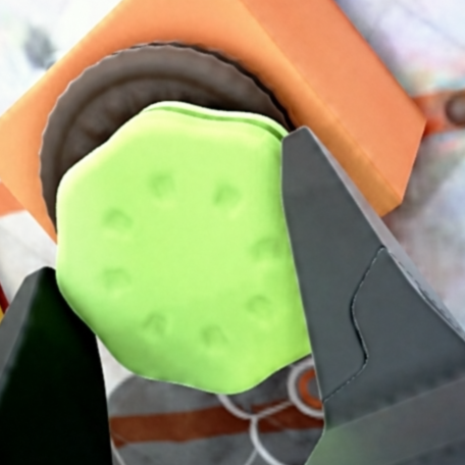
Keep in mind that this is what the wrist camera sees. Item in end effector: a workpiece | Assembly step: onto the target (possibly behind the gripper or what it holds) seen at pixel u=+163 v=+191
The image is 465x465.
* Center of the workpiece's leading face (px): (206, 241)
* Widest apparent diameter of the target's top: 276 px
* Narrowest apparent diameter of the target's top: 244 px
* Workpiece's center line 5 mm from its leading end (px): (197, 253)
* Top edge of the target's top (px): (159, 52)
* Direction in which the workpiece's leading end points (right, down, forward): [0.24, -0.37, 0.90]
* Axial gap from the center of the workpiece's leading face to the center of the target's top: 9.6 mm
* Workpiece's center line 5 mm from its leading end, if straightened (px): (196, 253)
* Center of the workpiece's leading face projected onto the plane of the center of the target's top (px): (222, 220)
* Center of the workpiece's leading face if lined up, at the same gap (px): (143, 210)
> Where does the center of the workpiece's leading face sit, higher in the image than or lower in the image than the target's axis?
Lower
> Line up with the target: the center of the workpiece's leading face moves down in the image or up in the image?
Up
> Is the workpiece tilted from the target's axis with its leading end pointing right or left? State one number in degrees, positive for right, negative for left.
-1.3
